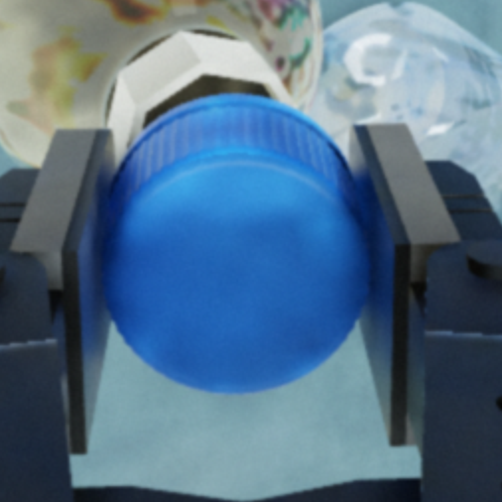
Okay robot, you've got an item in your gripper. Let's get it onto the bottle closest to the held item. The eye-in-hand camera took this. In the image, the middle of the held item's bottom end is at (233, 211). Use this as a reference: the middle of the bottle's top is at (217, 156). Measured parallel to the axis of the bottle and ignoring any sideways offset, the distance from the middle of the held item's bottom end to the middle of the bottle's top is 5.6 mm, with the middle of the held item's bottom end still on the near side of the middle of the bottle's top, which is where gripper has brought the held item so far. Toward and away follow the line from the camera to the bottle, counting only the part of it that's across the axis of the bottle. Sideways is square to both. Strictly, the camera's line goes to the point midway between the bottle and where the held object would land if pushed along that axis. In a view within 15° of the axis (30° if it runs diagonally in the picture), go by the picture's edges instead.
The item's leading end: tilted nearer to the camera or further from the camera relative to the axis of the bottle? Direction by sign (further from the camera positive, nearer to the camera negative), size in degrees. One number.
5.5

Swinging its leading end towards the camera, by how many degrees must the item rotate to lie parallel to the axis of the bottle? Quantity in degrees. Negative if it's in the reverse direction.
5.5

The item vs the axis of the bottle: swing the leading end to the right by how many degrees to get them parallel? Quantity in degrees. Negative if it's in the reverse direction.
-10.3

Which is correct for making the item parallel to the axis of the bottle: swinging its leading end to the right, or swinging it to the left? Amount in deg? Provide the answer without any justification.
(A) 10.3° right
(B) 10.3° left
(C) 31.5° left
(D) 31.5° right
B

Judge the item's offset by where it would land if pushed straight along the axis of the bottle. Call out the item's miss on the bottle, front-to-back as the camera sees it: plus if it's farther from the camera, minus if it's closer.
+4.8 mm

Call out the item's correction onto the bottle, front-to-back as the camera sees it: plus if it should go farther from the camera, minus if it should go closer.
-4.8 mm
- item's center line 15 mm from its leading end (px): (236, 267)
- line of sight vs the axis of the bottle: 24.5°
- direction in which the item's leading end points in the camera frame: [-0.05, -0.23, 0.97]
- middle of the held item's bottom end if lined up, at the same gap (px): (227, 172)
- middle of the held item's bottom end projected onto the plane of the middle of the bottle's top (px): (222, 193)
